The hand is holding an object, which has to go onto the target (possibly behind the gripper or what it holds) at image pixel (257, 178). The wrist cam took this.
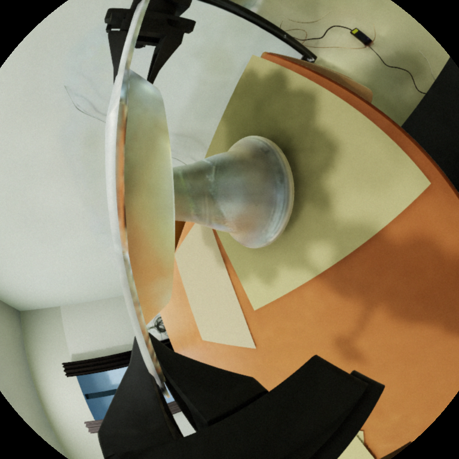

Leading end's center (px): (250, 191)

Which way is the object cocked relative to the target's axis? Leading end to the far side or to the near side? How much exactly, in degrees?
1° to the near side
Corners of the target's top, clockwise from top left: (252, 54), (431, 183), (254, 311), (194, 183)
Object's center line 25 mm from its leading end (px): (234, 192)
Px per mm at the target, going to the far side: 0.5
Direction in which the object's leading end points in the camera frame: [0.83, -0.12, 0.54]
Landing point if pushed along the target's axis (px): (257, 191)

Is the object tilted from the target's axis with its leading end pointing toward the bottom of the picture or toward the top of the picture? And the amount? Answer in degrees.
0°
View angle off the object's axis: 50°
